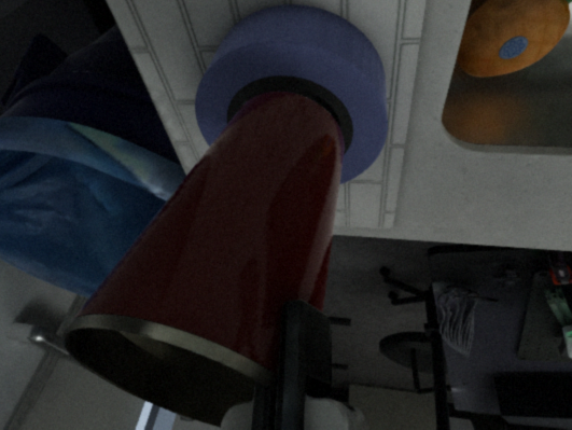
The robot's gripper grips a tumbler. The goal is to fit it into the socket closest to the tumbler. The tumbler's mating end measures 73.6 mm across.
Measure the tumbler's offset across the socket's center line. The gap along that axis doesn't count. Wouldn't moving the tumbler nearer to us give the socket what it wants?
No
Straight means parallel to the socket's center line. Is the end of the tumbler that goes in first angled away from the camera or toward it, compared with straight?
away
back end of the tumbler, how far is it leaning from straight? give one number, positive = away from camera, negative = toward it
-4°
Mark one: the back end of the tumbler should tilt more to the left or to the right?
right
